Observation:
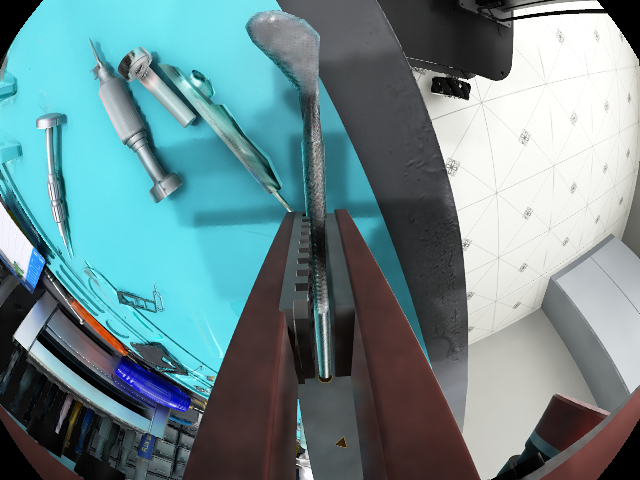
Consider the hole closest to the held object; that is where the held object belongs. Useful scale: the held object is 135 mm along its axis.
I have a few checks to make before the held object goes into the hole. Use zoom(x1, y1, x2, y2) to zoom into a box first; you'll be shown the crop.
zoom(260, 310, 360, 410)
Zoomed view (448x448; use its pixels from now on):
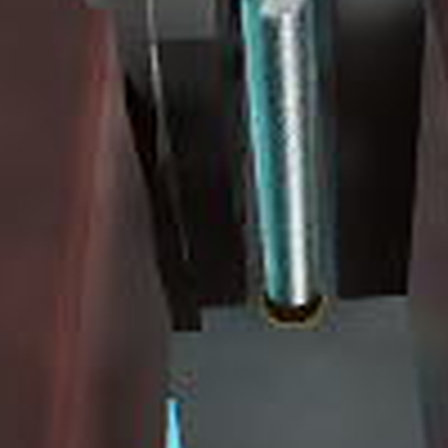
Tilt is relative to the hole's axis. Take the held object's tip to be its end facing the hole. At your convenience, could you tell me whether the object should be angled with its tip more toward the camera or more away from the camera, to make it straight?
Away
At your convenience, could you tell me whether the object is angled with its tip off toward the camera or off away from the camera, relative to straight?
Toward
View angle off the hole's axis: 25°
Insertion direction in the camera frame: [0.02, 0.83, 0.55]
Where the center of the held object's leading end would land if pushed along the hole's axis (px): (292, 293)
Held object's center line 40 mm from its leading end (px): (278, 42)
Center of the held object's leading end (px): (292, 288)
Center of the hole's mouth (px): (292, 300)
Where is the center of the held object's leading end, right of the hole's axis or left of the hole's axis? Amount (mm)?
0.0 mm
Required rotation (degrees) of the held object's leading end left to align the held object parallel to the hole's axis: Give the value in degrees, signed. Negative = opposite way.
1
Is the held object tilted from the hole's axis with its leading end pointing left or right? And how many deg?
Right, 1°
